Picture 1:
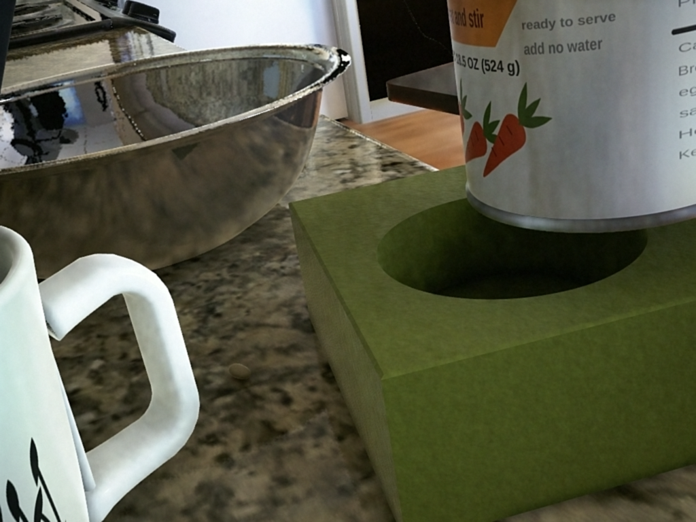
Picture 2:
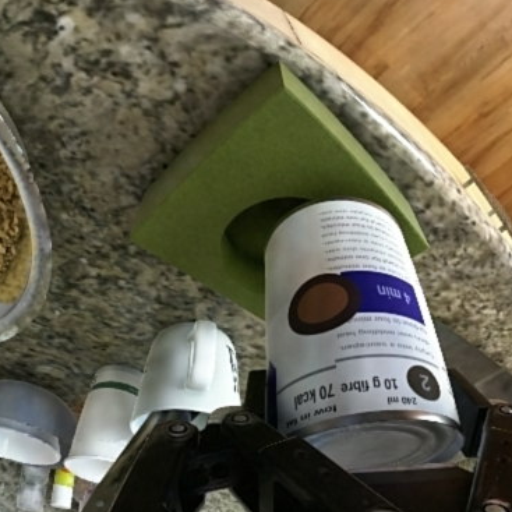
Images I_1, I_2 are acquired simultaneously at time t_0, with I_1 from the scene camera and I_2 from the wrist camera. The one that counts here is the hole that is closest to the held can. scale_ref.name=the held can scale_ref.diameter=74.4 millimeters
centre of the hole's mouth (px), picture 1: [507, 238]
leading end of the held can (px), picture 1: [603, 180]
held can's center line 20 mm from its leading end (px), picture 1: [600, 108]
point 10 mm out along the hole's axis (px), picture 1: [505, 205]
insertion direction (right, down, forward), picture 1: [0.15, 0.91, 0.40]
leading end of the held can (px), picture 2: [334, 254]
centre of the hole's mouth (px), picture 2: [286, 252]
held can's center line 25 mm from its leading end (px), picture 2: [341, 288]
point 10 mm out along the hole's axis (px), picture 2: [287, 264]
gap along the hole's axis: 14 mm
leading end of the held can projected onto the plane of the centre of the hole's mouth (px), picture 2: [331, 237]
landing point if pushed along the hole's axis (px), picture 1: [604, 228]
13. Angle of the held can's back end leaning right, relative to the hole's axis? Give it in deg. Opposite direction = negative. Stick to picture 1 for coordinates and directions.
-1
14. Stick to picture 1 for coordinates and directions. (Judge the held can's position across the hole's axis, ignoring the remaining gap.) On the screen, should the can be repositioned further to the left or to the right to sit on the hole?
It should be repositioned further to the left.
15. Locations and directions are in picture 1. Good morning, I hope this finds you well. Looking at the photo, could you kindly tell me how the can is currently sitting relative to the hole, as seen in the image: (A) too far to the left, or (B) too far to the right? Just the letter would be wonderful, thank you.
B
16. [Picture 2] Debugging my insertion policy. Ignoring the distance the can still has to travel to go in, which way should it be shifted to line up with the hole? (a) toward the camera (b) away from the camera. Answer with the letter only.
b
